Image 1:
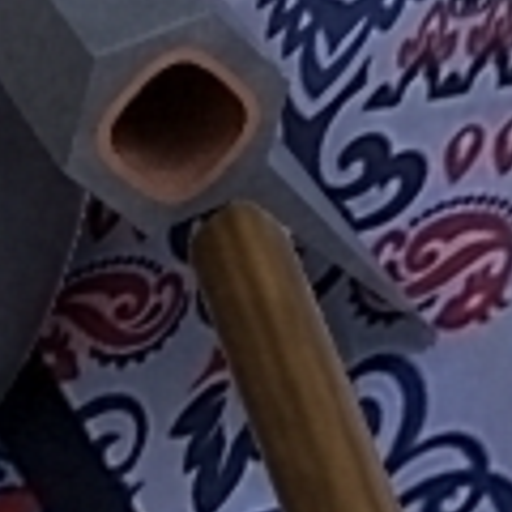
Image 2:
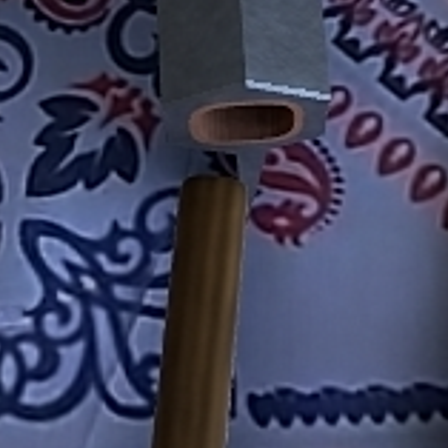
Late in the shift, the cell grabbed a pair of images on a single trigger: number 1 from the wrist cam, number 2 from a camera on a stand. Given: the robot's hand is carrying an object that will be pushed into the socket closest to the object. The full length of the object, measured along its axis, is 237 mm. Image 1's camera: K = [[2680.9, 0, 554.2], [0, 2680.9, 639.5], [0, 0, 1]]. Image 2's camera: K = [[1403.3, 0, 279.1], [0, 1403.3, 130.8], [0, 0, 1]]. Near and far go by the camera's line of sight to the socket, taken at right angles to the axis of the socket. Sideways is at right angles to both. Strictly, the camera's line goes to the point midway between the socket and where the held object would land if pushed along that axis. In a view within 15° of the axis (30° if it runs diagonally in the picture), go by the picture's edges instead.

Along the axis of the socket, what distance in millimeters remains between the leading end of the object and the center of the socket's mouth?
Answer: 3.4 mm
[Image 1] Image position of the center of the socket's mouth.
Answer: [179, 127]
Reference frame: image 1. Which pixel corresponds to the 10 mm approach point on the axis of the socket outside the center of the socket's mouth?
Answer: [228, 192]
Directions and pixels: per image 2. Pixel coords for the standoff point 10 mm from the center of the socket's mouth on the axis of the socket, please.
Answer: [253, 218]
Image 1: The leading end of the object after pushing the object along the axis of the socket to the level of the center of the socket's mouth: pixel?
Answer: [219, 217]
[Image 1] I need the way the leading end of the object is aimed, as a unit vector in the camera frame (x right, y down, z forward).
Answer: [-0.30, -0.67, 0.68]
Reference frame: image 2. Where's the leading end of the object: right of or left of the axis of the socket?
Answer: Left
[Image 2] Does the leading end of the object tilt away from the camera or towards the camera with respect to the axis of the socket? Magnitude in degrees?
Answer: Away, 4°
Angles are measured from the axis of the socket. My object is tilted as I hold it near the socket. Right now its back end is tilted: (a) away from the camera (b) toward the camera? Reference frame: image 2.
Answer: b
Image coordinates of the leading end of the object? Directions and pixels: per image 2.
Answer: [214, 185]
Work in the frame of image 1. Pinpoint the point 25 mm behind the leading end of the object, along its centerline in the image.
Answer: [313, 439]
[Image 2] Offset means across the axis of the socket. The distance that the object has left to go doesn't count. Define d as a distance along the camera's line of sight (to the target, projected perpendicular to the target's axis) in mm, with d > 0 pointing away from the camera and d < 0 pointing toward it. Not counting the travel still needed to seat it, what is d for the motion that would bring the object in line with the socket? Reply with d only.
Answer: -8.4
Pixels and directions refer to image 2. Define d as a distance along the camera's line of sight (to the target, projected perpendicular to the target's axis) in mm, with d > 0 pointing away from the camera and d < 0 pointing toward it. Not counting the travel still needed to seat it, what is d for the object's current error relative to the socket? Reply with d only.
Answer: 8.4
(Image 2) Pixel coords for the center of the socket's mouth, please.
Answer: [246, 123]
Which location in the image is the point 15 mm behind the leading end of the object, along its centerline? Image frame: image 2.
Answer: [201, 323]
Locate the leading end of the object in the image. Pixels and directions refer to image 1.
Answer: [236, 239]
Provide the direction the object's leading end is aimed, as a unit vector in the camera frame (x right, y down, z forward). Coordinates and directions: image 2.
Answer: [0.07, -0.90, 0.43]
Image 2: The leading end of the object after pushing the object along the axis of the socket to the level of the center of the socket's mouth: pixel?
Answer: [213, 155]
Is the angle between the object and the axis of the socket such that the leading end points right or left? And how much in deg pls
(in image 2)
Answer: Right, 8°
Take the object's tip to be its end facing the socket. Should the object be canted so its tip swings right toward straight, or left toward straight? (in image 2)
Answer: Left
